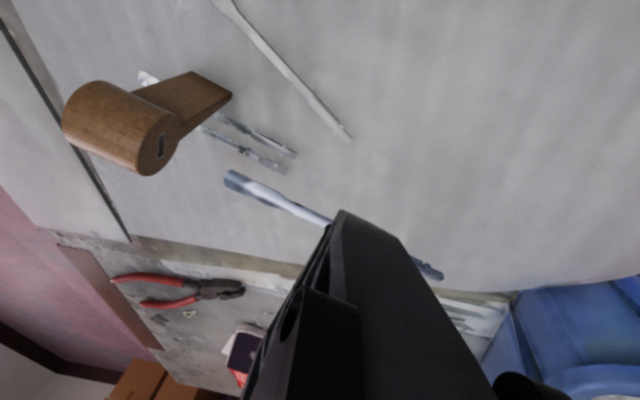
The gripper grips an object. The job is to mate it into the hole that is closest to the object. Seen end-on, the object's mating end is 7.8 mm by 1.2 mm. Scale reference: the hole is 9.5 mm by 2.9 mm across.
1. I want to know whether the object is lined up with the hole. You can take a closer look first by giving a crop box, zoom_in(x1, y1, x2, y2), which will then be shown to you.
zoom_in(100, 80, 310, 290)
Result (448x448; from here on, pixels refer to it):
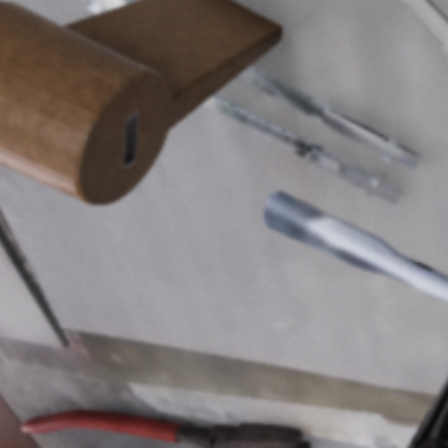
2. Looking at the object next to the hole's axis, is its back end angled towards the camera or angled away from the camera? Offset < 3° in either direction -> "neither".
neither
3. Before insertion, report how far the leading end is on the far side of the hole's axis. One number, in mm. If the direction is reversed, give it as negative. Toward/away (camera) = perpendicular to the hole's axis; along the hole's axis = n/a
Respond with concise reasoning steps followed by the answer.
Leading end at (265, 206), hole at (130, 141)
Gap along the axis ≈ 25.5 mm
Pushed straight in, it lands at (114, 135)
Its miss has a component of 16.7 px towards the camera
Scale that way ≈ 3.09 px/mm
Offset = 16.7 / 3.09 = 5.4 mm
=> -5.4
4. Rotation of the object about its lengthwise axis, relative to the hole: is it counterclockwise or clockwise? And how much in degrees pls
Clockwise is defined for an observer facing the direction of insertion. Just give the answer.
clockwise, 3°
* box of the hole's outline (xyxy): [124, 114, 137, 164]
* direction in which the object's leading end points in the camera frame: [-0.89, -0.42, -0.16]
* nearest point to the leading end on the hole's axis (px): (272, 207)
